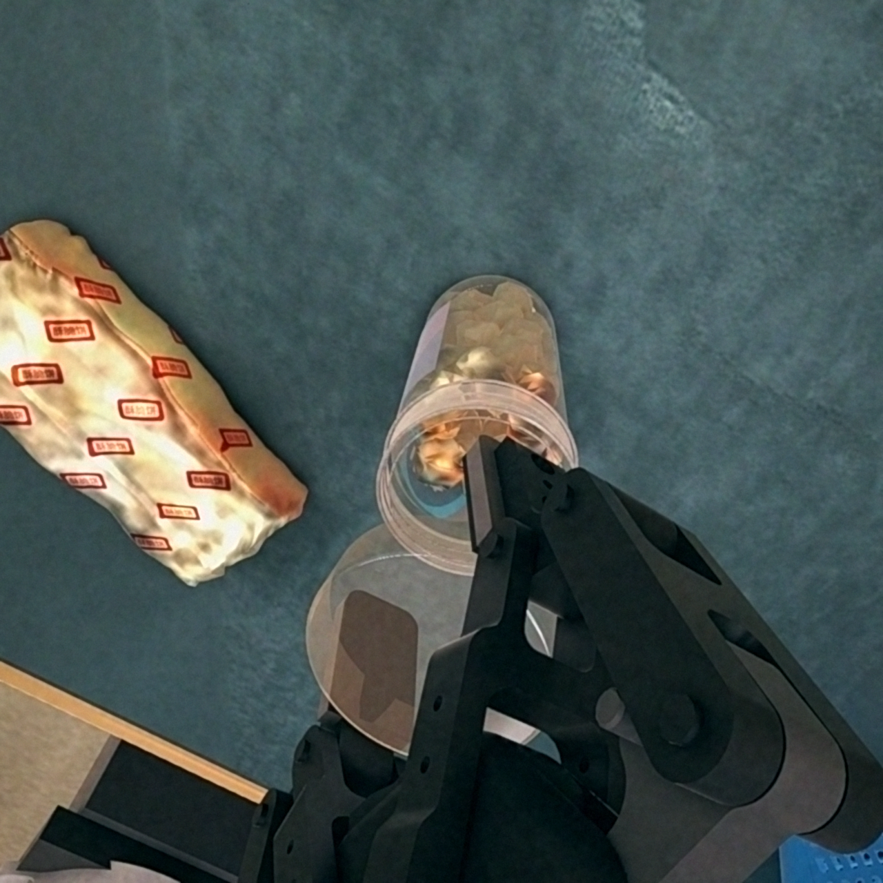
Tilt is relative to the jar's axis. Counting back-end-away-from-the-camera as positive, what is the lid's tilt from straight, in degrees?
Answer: -5.2 degrees

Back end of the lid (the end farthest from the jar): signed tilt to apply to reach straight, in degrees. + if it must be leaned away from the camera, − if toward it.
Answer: 5.2°

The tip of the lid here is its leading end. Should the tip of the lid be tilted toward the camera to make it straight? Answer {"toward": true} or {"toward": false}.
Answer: {"toward": true}

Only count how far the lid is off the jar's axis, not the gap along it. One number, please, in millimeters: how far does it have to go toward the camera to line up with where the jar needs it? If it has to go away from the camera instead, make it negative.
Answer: +7.1 mm

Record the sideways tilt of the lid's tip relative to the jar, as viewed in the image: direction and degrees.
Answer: Right, 9.0°

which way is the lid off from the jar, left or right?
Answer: left

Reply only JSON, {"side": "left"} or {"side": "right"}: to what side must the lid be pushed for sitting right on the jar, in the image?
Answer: {"side": "right"}

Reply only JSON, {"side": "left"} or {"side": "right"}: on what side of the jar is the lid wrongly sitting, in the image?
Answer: {"side": "left"}
